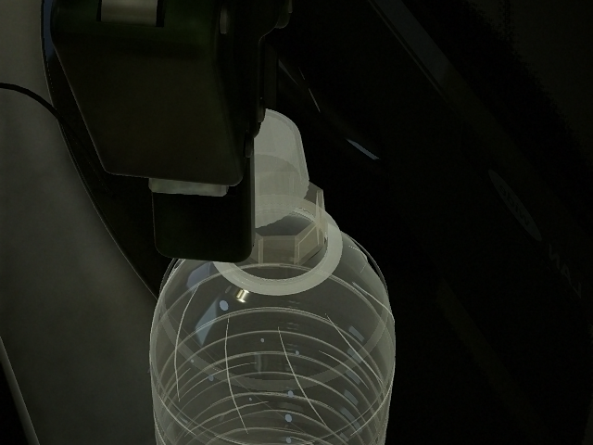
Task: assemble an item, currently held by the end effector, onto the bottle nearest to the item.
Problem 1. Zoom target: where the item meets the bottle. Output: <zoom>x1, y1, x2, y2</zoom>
<zoom>110, 20, 420, 330</zoom>
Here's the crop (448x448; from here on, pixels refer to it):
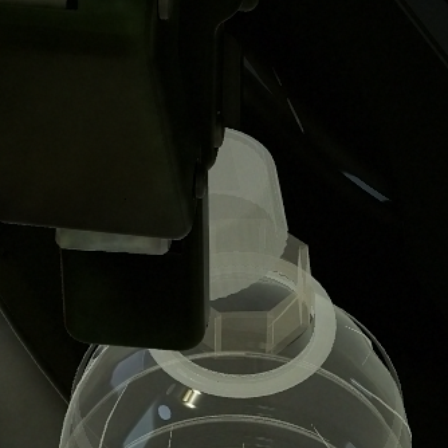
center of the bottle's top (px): [241, 266]
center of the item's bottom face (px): [197, 243]
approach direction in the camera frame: [-0.03, 0.69, 0.73]
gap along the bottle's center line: 5.0 mm
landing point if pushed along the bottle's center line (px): [197, 265]

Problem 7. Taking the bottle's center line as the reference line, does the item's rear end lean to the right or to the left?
left

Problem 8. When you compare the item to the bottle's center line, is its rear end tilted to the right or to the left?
left

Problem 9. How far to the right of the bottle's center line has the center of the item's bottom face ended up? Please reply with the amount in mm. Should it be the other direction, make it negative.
-7.1

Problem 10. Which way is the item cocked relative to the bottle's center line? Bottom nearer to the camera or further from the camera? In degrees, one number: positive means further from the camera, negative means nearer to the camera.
-6

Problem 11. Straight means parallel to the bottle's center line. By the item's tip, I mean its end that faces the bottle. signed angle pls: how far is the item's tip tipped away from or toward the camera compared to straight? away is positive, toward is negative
-6°
